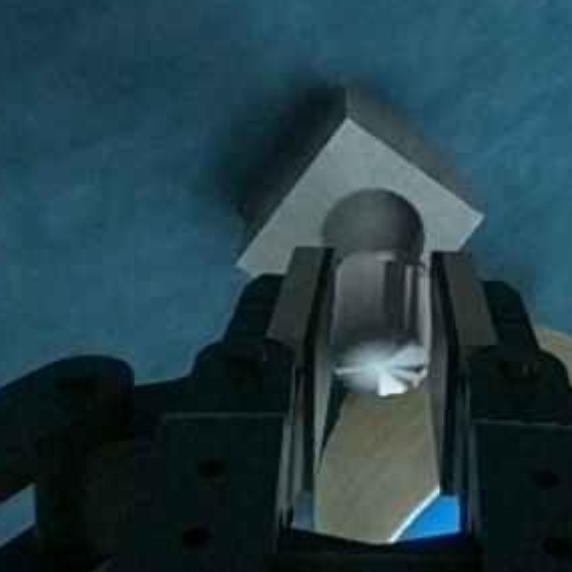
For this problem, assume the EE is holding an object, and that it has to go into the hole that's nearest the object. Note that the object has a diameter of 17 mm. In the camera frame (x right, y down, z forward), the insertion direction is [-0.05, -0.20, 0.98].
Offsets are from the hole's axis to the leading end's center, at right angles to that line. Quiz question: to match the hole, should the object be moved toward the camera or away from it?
Away from it
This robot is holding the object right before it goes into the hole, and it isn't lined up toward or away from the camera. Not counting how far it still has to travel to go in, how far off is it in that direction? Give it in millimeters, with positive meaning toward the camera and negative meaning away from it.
+4.6 mm
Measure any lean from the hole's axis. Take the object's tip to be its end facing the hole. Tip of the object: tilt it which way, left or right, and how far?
6° to the left
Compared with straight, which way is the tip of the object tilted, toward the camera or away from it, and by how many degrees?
Toward the camera, 22°
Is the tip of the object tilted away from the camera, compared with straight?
No
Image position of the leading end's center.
(382, 284)
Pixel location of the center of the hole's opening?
(372, 238)
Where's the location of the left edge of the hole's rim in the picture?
(320, 244)
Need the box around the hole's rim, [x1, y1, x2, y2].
[320, 188, 424, 287]
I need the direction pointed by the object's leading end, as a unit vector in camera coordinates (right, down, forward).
[0.02, -0.55, 0.83]
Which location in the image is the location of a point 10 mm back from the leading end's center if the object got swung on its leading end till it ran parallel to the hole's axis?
(385, 308)
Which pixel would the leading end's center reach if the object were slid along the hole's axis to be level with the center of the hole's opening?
(375, 217)
